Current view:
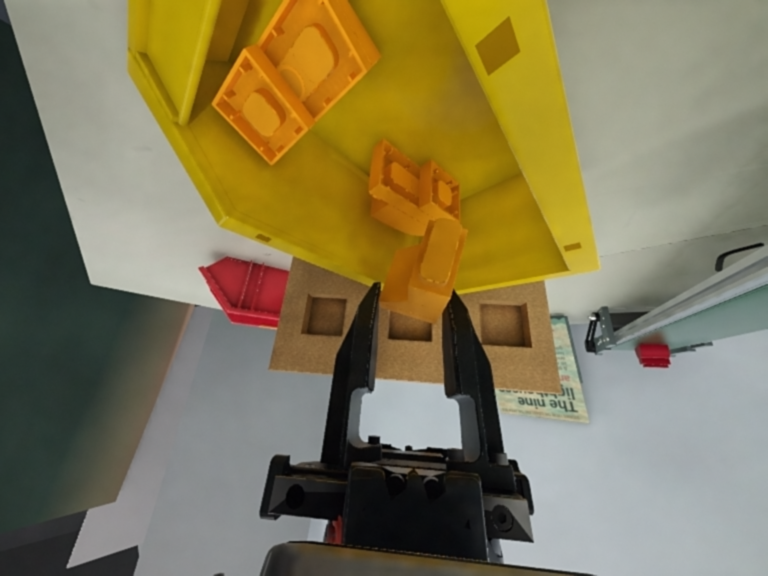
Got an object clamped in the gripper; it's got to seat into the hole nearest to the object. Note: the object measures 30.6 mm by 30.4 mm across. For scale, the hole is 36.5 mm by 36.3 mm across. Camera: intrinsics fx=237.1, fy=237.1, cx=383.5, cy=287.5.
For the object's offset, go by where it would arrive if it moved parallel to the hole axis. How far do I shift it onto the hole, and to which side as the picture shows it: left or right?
3.6 mm to the left

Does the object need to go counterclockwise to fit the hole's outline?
Yes

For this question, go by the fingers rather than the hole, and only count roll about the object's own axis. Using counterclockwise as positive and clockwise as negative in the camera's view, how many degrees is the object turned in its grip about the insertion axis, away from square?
-15.8°

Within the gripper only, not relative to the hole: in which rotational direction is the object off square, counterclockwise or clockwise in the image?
Clockwise

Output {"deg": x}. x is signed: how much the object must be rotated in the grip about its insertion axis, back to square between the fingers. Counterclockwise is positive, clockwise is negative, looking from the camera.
{"deg": 15.8}
